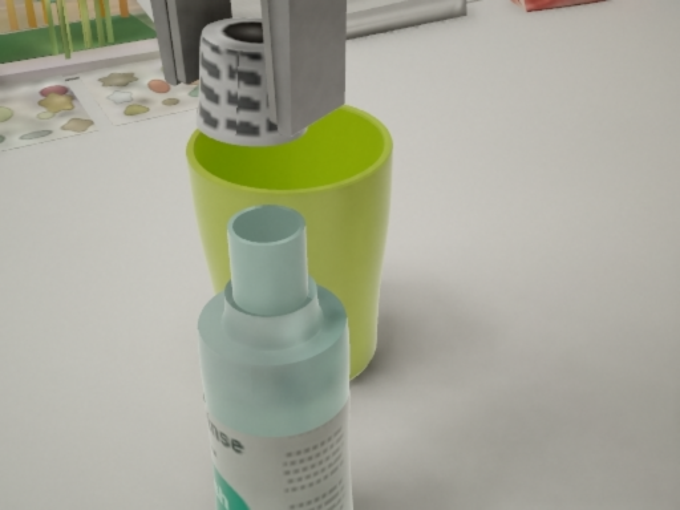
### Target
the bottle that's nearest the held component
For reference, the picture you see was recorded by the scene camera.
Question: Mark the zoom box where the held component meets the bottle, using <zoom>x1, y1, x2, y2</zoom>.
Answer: <zoom>130, 0, 470, 340</zoom>
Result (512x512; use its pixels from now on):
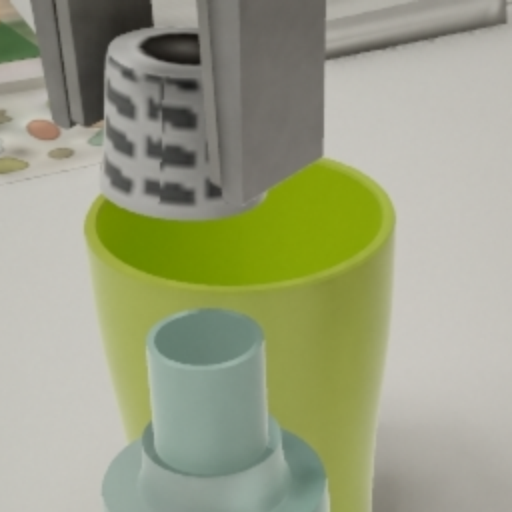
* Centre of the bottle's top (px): (204, 338)
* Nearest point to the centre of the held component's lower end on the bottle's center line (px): (196, 201)
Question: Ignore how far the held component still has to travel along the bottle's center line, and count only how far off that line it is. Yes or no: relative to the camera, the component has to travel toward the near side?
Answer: Yes
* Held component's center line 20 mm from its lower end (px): (187, 68)
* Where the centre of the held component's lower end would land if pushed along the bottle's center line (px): (192, 320)
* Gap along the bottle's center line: 25.7 mm
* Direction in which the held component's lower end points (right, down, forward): [-0.07, 0.87, 0.50]
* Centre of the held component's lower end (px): (183, 186)
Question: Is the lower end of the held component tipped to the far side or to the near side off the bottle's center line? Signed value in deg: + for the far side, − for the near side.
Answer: -3
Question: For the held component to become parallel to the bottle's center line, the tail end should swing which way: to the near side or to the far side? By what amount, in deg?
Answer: Near side, 3 degrees
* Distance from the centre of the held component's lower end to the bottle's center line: 6.3 mm
